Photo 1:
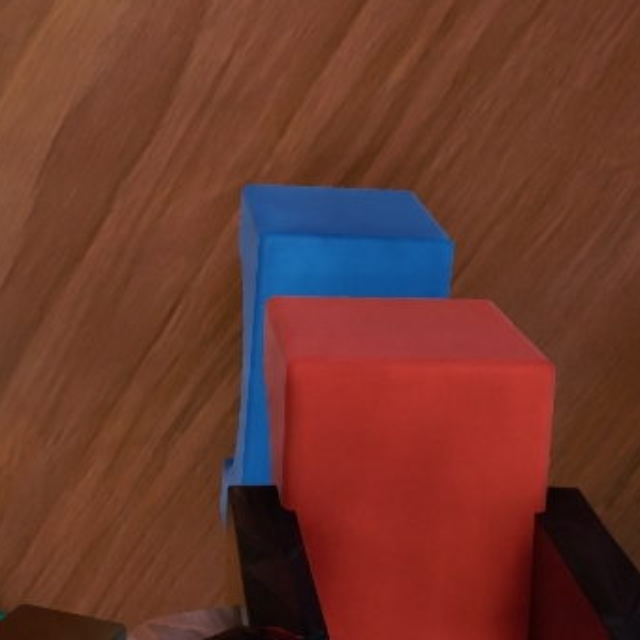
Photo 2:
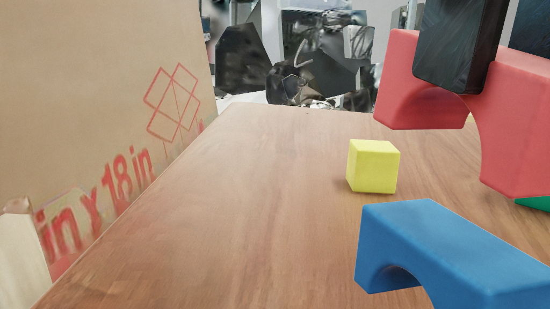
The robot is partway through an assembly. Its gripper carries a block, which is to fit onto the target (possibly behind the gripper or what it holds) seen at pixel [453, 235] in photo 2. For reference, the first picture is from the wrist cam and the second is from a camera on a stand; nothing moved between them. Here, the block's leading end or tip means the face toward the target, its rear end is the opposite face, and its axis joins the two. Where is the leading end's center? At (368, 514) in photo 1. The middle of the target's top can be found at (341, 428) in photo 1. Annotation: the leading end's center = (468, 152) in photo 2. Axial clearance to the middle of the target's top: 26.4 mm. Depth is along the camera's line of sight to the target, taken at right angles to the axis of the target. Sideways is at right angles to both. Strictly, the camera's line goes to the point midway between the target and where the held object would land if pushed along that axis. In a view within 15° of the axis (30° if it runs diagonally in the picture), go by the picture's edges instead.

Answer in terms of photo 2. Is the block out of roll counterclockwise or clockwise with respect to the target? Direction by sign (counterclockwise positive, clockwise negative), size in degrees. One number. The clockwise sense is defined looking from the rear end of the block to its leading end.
2
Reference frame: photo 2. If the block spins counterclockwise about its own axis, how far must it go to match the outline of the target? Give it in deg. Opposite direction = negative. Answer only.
-2
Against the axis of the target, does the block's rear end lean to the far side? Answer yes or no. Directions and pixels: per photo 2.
no
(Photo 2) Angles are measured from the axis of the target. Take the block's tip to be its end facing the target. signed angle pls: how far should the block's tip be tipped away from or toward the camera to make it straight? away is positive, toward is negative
-3°
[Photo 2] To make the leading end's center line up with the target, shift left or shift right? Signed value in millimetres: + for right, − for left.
-0.3
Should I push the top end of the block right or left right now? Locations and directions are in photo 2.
Left
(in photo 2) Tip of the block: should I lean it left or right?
Right.
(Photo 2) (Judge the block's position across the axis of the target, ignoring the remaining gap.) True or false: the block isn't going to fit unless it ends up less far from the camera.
True
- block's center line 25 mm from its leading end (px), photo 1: (401, 600)
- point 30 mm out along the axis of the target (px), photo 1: (378, 525)
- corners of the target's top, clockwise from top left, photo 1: (259, 234), (458, 240), (417, 606), (234, 601)
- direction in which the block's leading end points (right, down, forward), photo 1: [0.01, -0.20, 0.98]
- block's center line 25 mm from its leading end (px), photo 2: (492, 67)
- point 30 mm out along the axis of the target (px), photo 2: (469, 140)
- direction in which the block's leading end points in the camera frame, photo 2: [-0.14, 0.93, 0.35]
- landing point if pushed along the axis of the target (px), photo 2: (454, 235)
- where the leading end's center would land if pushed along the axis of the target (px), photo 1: (336, 430)
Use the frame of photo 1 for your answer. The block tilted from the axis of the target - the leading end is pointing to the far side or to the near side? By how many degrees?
far side, 6°
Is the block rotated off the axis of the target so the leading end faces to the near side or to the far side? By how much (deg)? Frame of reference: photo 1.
far side, 6°
